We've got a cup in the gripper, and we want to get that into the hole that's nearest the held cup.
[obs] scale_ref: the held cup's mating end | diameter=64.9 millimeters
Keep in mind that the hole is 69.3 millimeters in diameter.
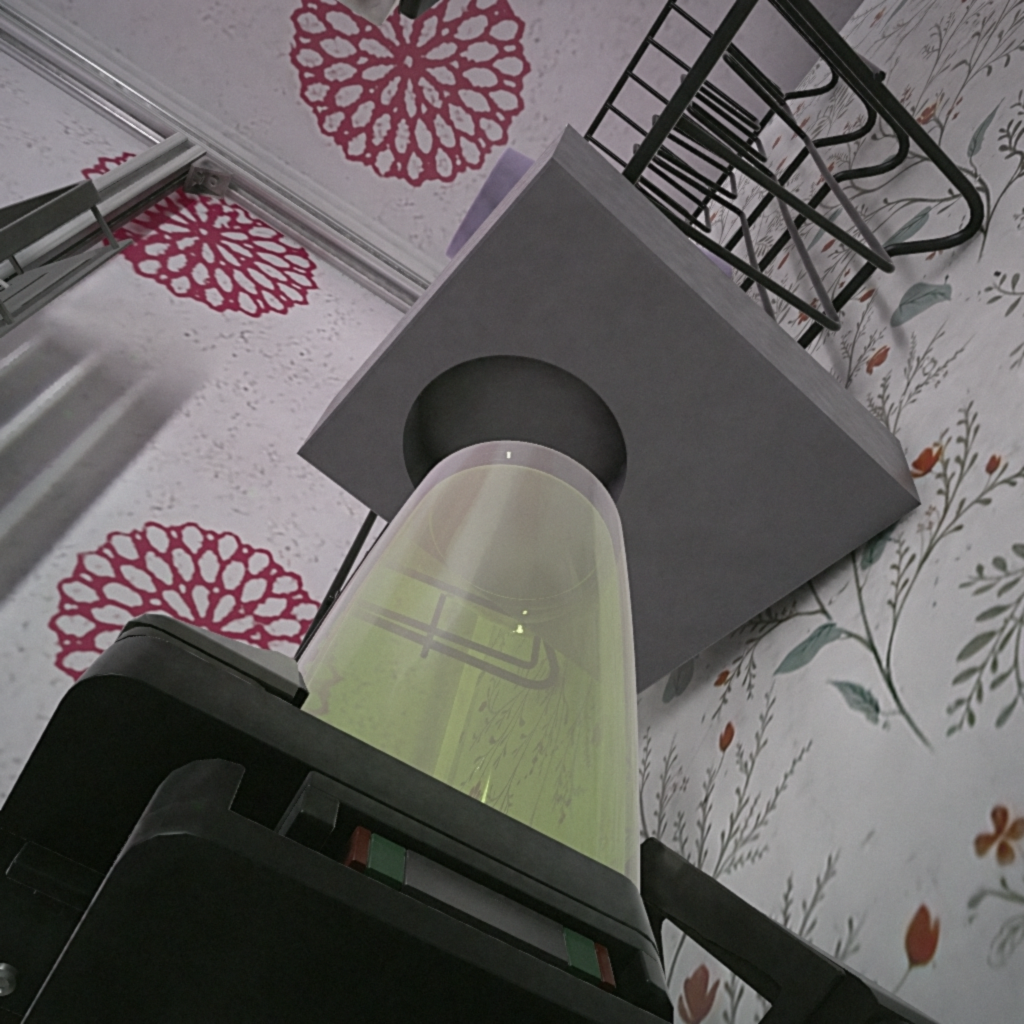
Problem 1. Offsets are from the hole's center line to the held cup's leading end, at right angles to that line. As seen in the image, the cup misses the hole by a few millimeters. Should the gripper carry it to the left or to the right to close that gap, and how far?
To the left, 7 mm

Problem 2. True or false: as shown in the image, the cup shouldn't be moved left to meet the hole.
False

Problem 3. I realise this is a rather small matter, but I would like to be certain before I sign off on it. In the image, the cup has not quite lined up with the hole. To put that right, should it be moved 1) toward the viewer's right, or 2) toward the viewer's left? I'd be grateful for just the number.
2

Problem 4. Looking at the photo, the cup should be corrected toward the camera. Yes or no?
Yes
